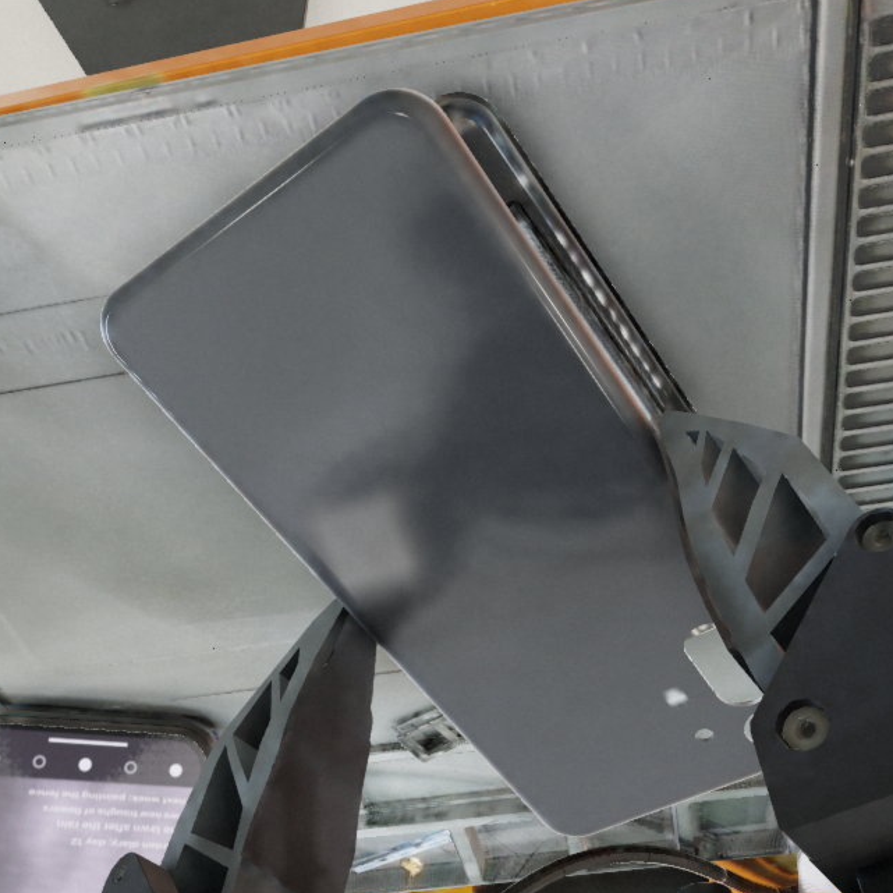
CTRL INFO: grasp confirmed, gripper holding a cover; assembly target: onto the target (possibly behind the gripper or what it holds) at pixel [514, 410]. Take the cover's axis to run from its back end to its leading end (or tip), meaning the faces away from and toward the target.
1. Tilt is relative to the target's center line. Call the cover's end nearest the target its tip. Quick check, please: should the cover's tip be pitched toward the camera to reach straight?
Yes

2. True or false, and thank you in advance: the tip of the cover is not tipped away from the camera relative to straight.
False

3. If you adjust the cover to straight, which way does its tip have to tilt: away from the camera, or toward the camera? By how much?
Toward the camera, 7 degrees

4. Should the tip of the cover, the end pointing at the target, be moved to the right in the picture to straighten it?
No

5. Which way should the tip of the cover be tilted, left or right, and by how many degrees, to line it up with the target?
Left, 5 degrees

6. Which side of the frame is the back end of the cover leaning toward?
Left

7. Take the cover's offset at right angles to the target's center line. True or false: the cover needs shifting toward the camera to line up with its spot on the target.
True

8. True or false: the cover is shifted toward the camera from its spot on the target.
False

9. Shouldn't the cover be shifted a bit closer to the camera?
Yes

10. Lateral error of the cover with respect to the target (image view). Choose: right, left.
Left

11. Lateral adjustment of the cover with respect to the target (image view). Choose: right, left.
Right

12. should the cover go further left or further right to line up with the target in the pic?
further right
